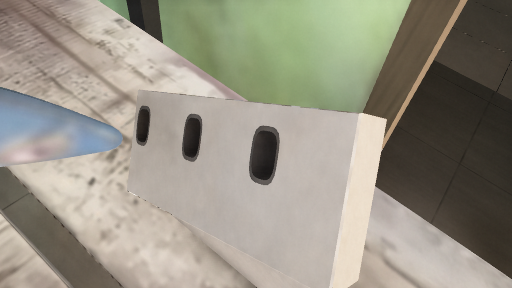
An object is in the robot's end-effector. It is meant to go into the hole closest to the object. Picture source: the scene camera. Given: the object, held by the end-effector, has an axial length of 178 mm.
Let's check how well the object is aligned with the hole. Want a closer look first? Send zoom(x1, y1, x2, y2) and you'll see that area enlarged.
zoom(30, 0, 270, 240)
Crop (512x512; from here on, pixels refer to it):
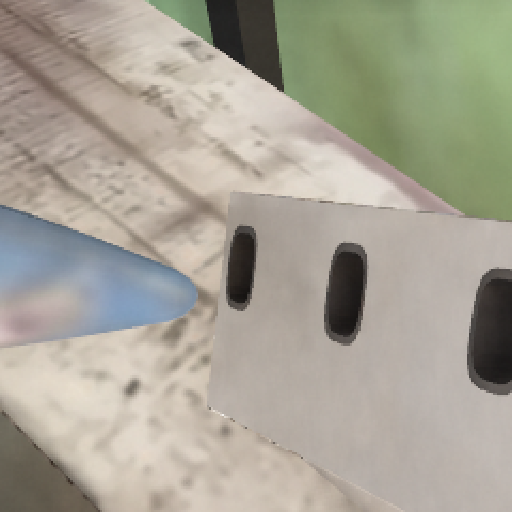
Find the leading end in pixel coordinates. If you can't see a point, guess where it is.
(195, 296)
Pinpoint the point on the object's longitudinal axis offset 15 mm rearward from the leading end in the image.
(77, 285)
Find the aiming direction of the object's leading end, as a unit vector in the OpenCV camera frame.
[0.63, 0.08, 0.77]
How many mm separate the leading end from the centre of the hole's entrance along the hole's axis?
25.4 mm
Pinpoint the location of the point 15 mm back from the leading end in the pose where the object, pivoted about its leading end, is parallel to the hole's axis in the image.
(75, 291)
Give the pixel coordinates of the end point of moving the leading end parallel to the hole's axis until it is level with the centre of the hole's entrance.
(343, 303)
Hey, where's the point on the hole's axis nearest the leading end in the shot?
(197, 285)
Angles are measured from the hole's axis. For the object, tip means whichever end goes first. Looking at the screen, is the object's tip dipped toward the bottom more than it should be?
Yes
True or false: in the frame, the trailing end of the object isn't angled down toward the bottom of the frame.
True
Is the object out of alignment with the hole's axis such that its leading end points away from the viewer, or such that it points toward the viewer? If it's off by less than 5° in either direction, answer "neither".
neither
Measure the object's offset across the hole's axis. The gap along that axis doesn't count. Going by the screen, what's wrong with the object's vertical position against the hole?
It's low
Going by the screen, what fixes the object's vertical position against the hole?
Bring it higher
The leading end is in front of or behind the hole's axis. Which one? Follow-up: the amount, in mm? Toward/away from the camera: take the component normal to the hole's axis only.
behind, 0.4 mm
